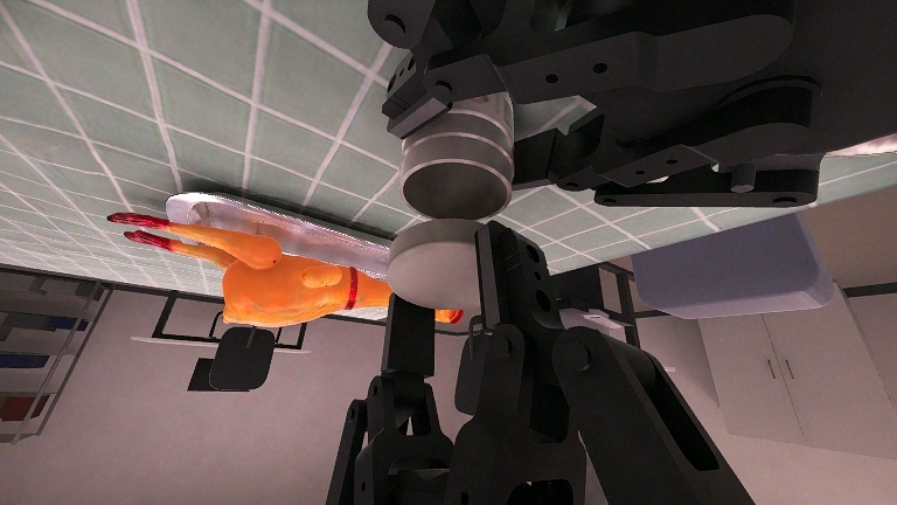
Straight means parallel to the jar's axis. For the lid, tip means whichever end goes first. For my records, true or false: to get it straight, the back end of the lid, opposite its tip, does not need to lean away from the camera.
False

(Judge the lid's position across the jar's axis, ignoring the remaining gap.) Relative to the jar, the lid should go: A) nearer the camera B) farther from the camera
A

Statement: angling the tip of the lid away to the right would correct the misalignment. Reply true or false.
true
